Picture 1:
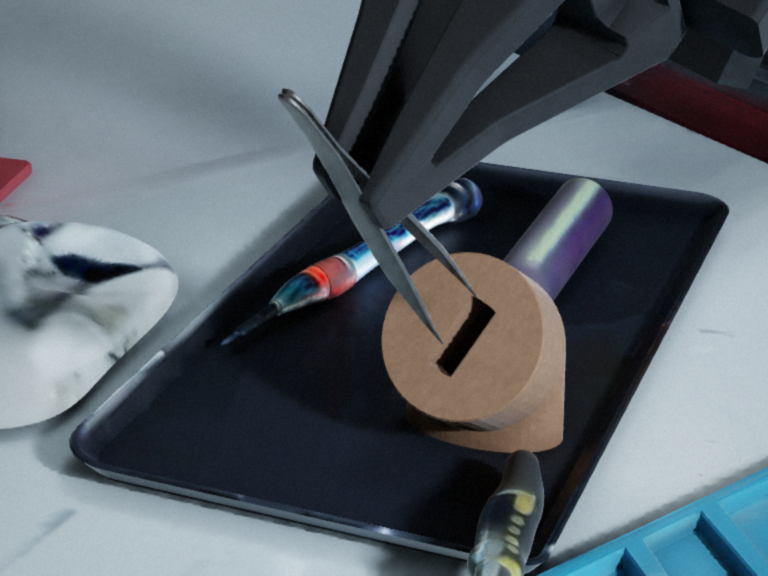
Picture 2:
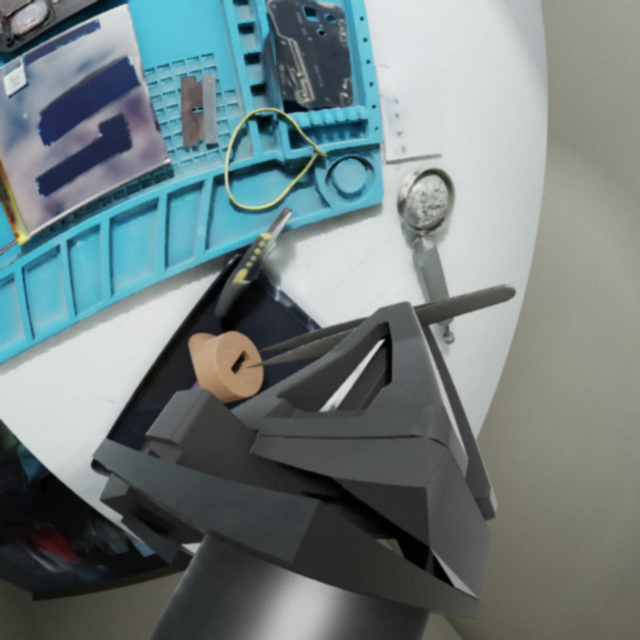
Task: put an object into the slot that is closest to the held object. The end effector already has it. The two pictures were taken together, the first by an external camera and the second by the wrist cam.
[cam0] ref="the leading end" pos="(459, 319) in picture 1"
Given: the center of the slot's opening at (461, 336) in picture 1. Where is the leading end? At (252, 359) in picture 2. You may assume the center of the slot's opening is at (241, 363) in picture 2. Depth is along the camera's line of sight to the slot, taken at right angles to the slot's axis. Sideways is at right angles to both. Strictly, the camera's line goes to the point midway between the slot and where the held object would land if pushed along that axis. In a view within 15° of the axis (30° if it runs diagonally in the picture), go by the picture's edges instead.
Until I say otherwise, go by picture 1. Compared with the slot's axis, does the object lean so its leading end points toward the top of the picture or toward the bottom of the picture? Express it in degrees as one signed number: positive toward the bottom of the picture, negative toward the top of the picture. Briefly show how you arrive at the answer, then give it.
Leading end at (459, 319)
50 mm back along its center line: (407, 250)
If it were straight, that would be at (385, 279)
The difference has a component of 36.2 px toward the top of the picture
At about 4.82 px/mm, that's 36.2 / 4.82 = 7.5 mm
Its back end leans asin(7.5 / 50) = 9° that way, so its leading end points toward the bottom of the picture
Answer: 9
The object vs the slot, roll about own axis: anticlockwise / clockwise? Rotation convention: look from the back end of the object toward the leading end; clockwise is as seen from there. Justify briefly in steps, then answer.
Across its leading end, its midline runs from (442, 344) to (476, 295)
Matched to the slot, that would run from (440, 343) to (477, 296)
So it's rolled about 3° anticlockwise
Answer: anticlockwise
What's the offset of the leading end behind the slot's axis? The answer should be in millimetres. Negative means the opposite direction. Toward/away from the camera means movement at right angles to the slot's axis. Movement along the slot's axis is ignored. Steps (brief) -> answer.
Picture 1: leading end at (459, 319), slot at (461, 336)
Picture 2: leading end at (252, 359), slot at (241, 363)
Let g be the gap along the axis, d the offset away from picture 1's camera, and s the offset downward in picture 1
s ≈ -3.1 mm
In picture 1 it looks 2.1 mm out along the axis: 0.34 g + 0.94 d + 0.01 s = 2.1
In picture 2 it looks 6.5 mm out along the axis: 0.75 g + 0.36 d + 0.55 s = 6.5
Solving: g = 11.9 mm, d = -2.0 mm
Answer: -2.0
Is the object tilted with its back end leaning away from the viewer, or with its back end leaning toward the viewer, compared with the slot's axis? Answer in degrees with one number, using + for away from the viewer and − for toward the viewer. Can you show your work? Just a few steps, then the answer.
Leading end at (459, 319)
50 mm back along its center line: (407, 250)
If it were straight, that would be at (385, 279)
The difference has a component of 4.3 px toward the viewer
At about 4.45 px/mm, that's 4.3 / 4.45 = 1.0 mm
Its back end leans asin(1.0 / 50) = 1° that way, so its leading end points away from the viewer
Answer: -1
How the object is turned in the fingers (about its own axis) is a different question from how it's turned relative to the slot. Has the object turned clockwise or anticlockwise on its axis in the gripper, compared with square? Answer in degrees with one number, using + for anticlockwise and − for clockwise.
-3
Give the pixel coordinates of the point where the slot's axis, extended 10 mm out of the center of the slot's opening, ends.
(447, 329)
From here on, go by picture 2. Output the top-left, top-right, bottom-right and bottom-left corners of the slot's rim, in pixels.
(244, 349), (250, 358), (238, 378), (230, 369)
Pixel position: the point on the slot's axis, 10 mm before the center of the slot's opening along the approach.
(253, 359)
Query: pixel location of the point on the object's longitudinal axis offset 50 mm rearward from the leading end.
(324, 341)
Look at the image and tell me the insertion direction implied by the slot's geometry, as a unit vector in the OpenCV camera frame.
[-0.84, 0.33, 0.43]
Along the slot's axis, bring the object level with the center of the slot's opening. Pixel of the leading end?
(237, 365)
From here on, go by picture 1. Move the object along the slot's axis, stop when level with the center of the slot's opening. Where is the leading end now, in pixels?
(475, 328)
